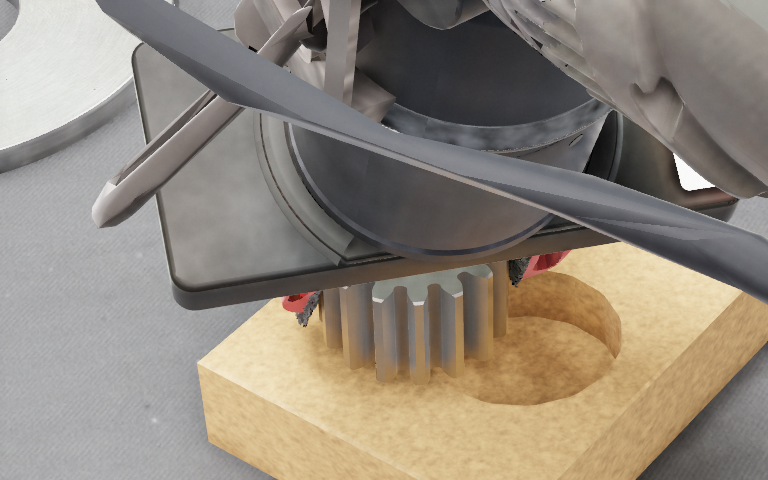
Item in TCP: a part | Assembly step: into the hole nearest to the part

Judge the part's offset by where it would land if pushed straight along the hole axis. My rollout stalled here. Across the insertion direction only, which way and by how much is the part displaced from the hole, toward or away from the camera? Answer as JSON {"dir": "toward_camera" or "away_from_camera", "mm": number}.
{"dir": "toward_camera", "mm": 1.6}

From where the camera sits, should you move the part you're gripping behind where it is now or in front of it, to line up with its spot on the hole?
Behind

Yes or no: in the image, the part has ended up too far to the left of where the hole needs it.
Yes

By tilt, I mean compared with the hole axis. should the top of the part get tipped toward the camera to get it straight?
no

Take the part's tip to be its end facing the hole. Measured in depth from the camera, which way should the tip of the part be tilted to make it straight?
Toward the camera
